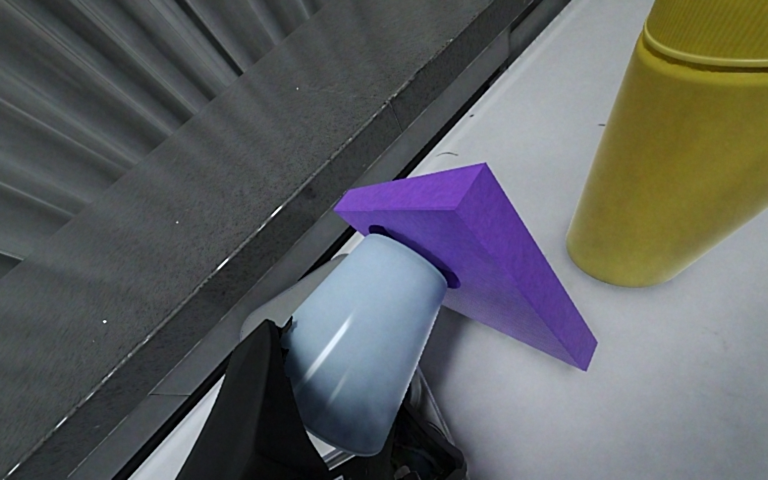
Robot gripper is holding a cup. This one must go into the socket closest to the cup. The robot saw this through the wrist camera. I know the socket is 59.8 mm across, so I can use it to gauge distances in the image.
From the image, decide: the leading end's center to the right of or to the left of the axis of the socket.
left
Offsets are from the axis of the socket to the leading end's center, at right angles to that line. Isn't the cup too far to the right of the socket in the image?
No
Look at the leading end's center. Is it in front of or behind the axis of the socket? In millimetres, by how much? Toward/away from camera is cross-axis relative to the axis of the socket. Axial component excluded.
Can't tell exactly from this view: probably between 2.0 mm behind and 13.0 mm behind. I'd look again from closer, or from another side.
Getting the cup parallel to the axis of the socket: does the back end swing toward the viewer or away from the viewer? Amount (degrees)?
1° away
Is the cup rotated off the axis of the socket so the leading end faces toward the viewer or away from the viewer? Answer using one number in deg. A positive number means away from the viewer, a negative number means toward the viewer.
1
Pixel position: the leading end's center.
[406, 260]
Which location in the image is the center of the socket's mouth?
[411, 258]
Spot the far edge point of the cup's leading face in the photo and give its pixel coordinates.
[401, 268]
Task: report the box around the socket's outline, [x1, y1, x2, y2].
[368, 224, 460, 288]
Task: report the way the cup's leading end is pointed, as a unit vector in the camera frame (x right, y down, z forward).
[0.56, -0.79, 0.25]
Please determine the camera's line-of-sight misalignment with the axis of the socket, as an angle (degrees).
76
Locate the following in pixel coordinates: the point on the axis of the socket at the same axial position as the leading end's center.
[410, 260]
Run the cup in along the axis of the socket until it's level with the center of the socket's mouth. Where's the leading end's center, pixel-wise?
[407, 258]
